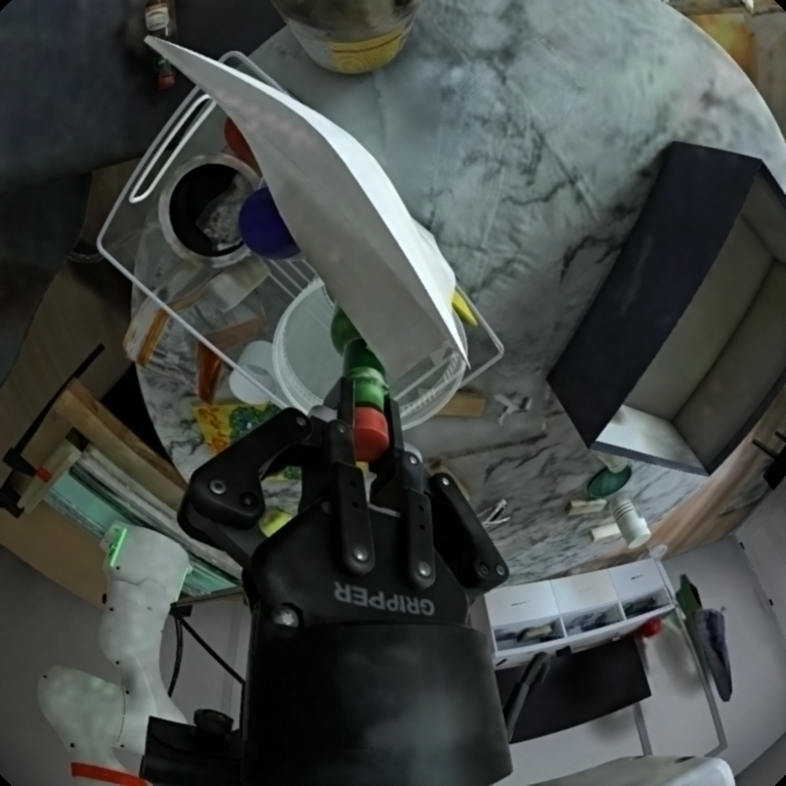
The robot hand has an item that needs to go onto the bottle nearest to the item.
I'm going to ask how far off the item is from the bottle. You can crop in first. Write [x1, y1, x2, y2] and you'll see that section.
[320, 360, 430, 470]
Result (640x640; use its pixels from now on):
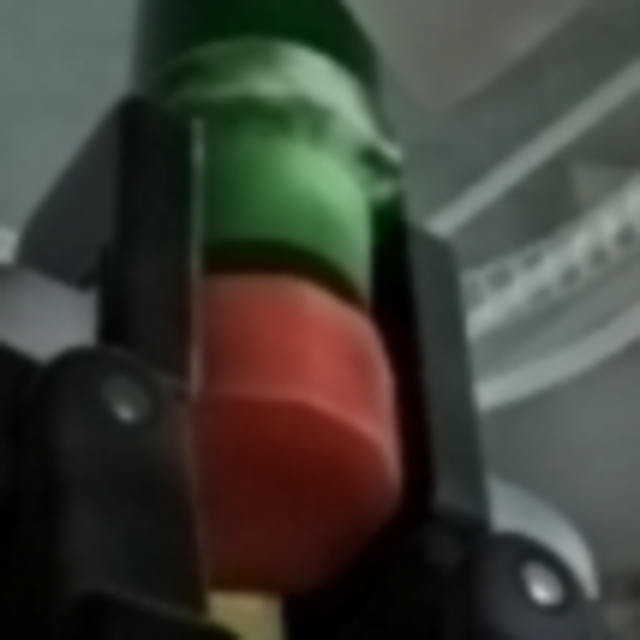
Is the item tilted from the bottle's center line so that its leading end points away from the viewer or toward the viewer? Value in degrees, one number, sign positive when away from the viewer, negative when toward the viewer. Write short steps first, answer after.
If it were straight, the item would be seen about 42° from end-on
It's seen about 43° from end-on
Its rear end leans 43 - 42 = 1° away from the viewer, so its leading end points toward the viewer
=> -1
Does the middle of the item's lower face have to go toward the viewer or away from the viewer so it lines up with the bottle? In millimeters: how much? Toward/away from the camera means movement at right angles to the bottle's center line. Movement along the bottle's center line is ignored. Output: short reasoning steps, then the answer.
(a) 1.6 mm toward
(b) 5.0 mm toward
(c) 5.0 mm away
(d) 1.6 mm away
Leading end at (248, 377), bottle at (250, 331)
Gap along the axis ≈ 4.1 mm
Pushed straight on, it lands at (248, 345)
Its miss has a component of 14.4 px away from the viewer
Scale that way ≈ 8.86 px/mm
Offset = 14.4 / 8.86 = 1.6 mm
=> a
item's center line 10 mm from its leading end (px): (249, 462)
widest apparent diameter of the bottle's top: 239 px
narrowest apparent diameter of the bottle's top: 181 px
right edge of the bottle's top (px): (372, 330)
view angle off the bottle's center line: 41°
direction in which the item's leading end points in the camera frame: [-0.07, -0.61, 0.79]
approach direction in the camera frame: [-0.06, -0.61, 0.79]
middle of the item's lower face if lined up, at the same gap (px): (251, 363)
